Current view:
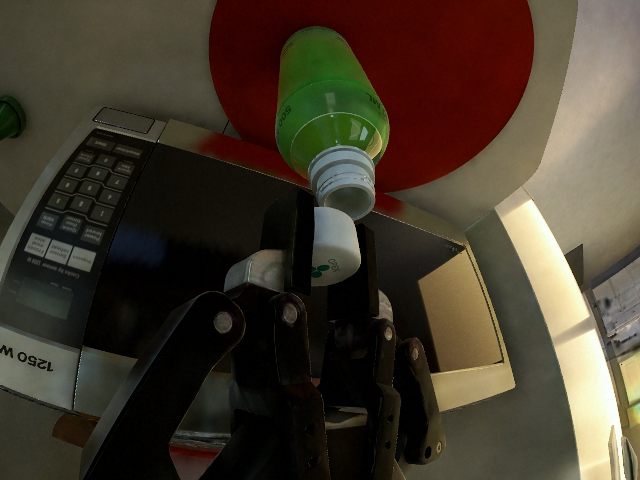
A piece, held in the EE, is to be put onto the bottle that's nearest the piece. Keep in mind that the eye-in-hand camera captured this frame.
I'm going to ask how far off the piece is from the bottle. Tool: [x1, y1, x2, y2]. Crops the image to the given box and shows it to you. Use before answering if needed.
[220, 110, 410, 300]
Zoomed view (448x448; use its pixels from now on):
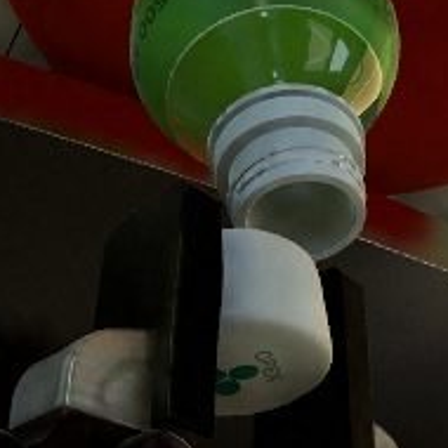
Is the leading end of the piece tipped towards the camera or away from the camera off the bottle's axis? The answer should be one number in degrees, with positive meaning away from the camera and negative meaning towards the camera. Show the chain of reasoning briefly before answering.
If it were straight, the piece would be seen about 52° from end-on
It's seen about 52° from end-on
Its tail end leans 52 - 52 = 0°
So: 0
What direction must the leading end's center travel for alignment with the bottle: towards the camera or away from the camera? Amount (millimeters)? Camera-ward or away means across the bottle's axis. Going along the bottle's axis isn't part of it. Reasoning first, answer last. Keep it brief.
Leading end at (229, 285), bottle at (300, 222)
Gap along the axis ≈ 14.9 mm
Pushed straight on, it lands at (223, 221)
Its miss has a component of 12.2 px towards the camera
Scale that way ≈ 3.71 px/mm
Offset = 12.2 / 3.71 = 3.3 mm
So: Away, 3.3 mm
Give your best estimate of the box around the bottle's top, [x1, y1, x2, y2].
[233, 173, 366, 265]
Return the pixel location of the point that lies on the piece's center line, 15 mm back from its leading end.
(237, 361)
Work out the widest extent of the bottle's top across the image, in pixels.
134 px
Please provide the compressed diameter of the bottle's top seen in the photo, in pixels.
90 px
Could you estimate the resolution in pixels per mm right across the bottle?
5.4
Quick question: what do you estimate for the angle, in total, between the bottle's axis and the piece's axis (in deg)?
0 degrees
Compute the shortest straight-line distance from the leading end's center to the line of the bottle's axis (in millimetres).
14.4 mm
